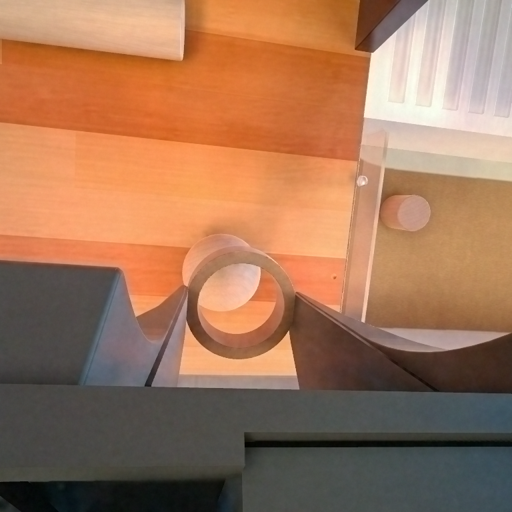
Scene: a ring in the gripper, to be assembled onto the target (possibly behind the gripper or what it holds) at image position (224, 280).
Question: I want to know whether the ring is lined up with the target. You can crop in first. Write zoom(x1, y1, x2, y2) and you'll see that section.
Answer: zoom(190, 230, 370, 410)
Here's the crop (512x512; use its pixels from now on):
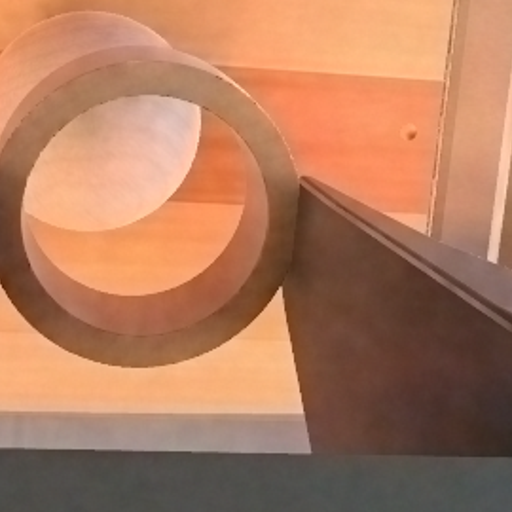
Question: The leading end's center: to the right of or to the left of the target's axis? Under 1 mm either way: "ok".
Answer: right
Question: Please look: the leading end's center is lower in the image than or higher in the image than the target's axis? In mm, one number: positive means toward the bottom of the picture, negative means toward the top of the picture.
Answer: 0.4
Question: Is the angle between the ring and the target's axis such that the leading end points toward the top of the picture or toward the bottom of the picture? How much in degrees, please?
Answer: 0 deg
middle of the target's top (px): [96, 142]
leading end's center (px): [136, 187]
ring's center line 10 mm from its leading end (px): [142, 206]
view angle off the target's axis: 12 deg
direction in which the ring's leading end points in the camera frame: [-0.13, -0.15, 0.98]
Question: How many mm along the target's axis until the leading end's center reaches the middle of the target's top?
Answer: Hard to tell from nearly end-on: roughly 24 to 44 mm. A side view would help.
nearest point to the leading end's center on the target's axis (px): [109, 186]
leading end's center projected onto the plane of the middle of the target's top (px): [119, 144]
